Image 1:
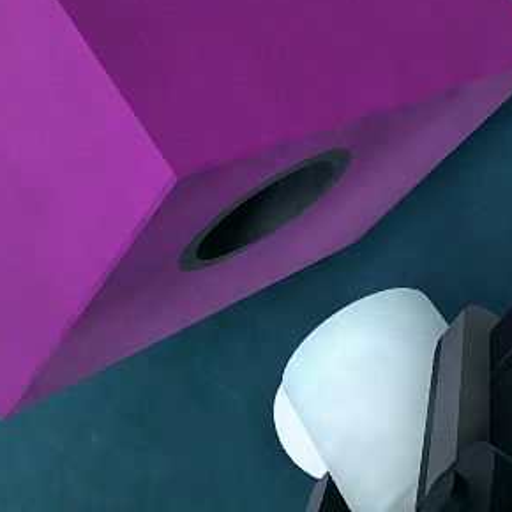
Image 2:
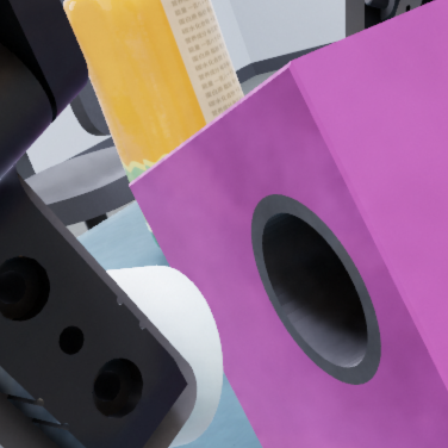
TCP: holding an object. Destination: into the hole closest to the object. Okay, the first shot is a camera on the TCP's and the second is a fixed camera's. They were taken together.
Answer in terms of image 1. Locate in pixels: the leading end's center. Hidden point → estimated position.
(358, 347)

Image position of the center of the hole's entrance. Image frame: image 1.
(268, 211)

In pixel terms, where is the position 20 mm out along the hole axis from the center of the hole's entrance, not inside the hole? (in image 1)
(340, 316)

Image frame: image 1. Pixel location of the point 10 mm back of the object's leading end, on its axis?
(393, 400)

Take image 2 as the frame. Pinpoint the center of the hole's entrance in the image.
(312, 291)

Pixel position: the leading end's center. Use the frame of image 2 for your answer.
(166, 355)

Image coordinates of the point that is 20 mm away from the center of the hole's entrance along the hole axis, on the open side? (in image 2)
(201, 352)

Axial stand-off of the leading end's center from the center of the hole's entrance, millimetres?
25.4 mm

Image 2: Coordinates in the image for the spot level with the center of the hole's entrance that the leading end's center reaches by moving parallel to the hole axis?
(311, 276)

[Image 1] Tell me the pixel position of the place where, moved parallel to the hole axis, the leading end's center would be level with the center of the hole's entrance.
(263, 209)

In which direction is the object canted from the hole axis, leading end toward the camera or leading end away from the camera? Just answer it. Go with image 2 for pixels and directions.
Away

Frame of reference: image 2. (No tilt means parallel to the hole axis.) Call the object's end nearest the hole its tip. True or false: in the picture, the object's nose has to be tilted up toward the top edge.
True

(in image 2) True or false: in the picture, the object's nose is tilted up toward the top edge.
False

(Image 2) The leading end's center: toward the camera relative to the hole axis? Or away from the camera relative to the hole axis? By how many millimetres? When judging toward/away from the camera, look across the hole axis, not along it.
2.0 mm toward

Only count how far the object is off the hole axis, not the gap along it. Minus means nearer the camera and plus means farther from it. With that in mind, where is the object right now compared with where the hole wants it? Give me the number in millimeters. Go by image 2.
-2.0 mm
